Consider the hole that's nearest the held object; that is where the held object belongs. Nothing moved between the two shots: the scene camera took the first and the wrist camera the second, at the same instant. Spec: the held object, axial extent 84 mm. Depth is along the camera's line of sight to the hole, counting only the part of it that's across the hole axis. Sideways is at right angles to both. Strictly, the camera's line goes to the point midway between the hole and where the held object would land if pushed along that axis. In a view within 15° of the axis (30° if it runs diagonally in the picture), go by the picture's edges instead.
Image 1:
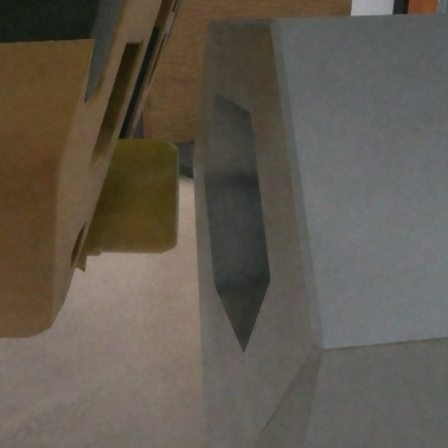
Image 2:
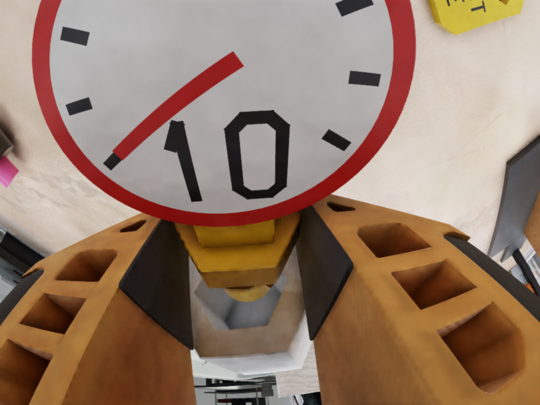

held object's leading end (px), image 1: (177, 196)
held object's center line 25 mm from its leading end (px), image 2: (238, 230)
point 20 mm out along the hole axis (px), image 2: (217, 254)
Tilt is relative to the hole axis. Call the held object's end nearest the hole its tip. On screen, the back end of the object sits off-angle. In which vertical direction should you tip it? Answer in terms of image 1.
Down
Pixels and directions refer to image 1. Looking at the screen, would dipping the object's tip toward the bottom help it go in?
No
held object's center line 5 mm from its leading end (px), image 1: (140, 196)
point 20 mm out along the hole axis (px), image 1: (67, 227)
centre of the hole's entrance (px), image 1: (229, 216)
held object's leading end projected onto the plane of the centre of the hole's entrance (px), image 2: (252, 289)
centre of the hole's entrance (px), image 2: (238, 287)
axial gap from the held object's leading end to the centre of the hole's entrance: 5.8 mm
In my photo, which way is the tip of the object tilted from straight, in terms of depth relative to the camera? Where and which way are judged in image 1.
Toward the camera
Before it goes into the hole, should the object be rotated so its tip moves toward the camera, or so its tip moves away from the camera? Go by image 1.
It should be rotated so its tip moves away from the camera.
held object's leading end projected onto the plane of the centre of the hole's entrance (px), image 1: (221, 193)
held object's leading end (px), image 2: (247, 281)
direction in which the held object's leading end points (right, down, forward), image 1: [1.00, 0.02, -0.06]
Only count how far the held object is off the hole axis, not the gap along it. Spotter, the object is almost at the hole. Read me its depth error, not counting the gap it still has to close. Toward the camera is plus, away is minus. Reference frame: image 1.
-3.6 mm
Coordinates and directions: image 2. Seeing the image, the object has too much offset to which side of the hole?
The right
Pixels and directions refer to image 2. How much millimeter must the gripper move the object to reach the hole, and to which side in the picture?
3.3 mm to the left
